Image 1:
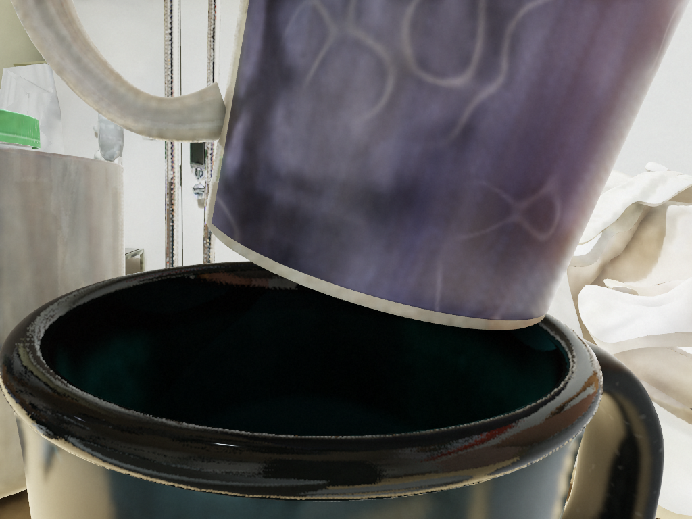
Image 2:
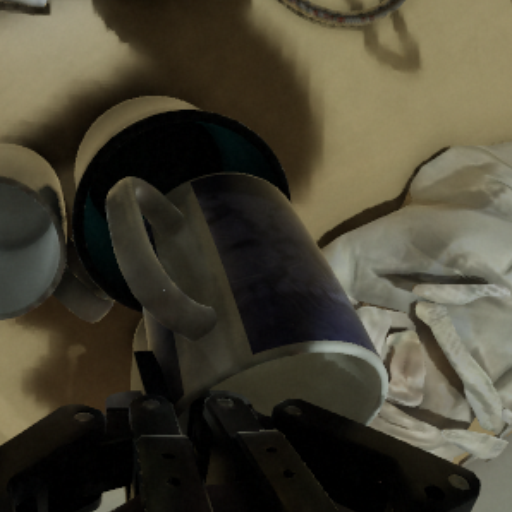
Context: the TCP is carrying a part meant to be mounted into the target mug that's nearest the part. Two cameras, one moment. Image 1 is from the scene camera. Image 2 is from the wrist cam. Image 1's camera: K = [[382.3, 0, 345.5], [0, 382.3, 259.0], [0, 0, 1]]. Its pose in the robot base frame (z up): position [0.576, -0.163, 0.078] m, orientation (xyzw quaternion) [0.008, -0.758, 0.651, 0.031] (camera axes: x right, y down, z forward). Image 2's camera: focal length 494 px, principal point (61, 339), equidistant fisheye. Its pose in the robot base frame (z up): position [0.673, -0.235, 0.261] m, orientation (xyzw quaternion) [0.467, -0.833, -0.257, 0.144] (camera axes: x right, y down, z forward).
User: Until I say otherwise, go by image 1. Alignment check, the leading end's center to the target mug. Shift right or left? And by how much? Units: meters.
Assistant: Left, 0.0108 m
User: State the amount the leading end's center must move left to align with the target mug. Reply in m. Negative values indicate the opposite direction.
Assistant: 0.0108
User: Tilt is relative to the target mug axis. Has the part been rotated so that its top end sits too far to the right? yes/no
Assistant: yes
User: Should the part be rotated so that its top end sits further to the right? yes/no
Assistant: no
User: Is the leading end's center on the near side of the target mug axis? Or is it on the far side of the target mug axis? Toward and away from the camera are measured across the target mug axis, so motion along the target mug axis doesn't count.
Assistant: Far side
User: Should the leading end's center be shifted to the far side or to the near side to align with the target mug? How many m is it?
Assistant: Near side, 0.0079 m
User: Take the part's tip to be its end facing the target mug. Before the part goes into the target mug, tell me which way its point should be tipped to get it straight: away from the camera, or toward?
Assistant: Toward
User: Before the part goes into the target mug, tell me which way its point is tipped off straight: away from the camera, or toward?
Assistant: Away
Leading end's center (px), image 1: (373, 250)
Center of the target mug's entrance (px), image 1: (322, 300)
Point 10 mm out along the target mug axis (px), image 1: (324, 255)
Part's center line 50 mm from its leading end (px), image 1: (442, 14)
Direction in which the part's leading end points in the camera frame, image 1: [-0.26, 0.93, 0.25]
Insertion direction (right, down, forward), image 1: [-0.06, 0.99, 0.15]
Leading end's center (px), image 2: (217, 245)
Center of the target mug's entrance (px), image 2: (187, 224)
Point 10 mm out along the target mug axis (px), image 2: (192, 232)
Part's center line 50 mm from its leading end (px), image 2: (248, 327)
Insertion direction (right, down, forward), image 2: [0.00, -0.56, 0.83]
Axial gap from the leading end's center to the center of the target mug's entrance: 0.0106 m
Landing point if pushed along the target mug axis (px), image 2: (211, 236)
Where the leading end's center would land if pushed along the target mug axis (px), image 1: (370, 295)
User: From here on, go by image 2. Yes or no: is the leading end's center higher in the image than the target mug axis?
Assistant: No
